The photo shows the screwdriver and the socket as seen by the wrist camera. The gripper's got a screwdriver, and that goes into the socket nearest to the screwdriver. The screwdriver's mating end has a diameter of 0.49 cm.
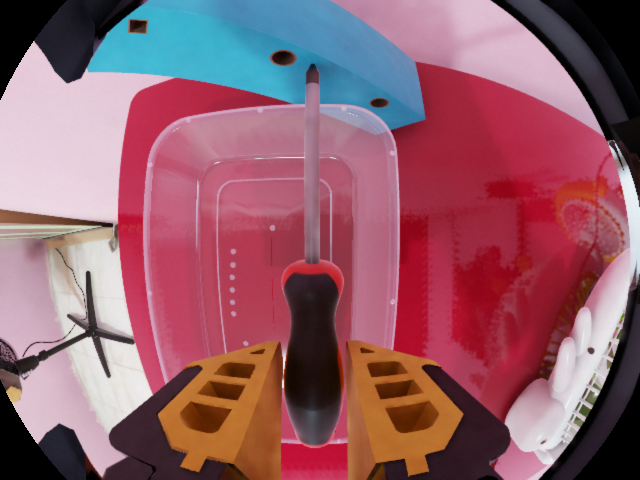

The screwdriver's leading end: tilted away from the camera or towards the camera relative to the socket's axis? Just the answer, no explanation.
towards
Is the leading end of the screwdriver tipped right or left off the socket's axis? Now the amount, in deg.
0.9 deg left
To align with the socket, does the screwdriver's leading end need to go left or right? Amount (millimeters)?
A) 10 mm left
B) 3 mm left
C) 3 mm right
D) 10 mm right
A
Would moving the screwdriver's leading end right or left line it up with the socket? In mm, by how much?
10 mm left
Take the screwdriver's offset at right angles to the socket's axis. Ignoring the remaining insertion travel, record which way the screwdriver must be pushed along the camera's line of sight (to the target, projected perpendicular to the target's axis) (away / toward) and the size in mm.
Toward, 2 mm
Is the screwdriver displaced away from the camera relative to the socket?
Yes
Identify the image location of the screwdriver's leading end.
(312, 64)
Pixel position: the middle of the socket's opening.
(283, 58)
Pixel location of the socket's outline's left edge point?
(271, 58)
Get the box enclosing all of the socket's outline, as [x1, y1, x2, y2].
[272, 51, 294, 64]
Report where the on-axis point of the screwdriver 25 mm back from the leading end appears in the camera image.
(312, 128)
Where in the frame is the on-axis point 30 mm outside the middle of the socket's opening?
(277, 134)
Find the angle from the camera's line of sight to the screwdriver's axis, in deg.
57.0
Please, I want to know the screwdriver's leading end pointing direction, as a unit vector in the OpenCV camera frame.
[0.00, -0.99, -0.15]
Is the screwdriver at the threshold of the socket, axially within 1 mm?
yes
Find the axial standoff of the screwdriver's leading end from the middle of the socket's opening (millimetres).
1
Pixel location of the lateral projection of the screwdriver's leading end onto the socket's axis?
(283, 59)
